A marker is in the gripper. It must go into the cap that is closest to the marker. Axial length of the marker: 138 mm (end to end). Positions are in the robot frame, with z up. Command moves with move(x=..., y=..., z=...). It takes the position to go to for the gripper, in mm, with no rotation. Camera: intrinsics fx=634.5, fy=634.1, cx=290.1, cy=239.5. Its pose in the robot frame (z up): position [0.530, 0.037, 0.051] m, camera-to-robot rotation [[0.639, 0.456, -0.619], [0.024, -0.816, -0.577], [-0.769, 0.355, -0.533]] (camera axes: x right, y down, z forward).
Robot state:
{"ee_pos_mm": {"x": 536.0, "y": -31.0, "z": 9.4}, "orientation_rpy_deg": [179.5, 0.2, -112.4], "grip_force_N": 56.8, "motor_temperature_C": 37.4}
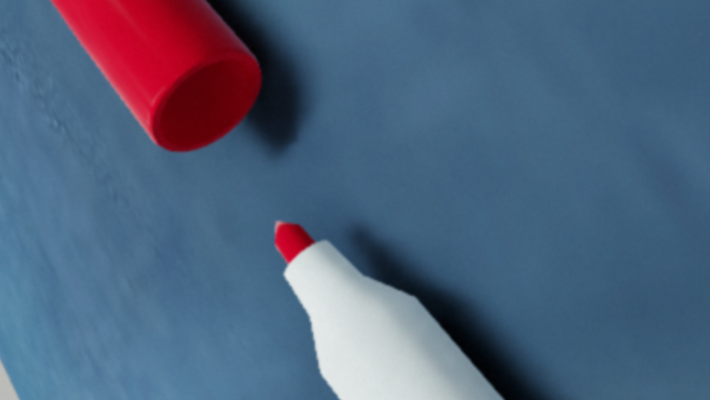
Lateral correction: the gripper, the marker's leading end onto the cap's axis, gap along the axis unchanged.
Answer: move(x=537.9, y=-26.5, z=9.8)
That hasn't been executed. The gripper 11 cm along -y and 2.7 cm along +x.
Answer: move(x=563.0, y=-141.0, z=9.4)
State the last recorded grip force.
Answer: 56.8 N
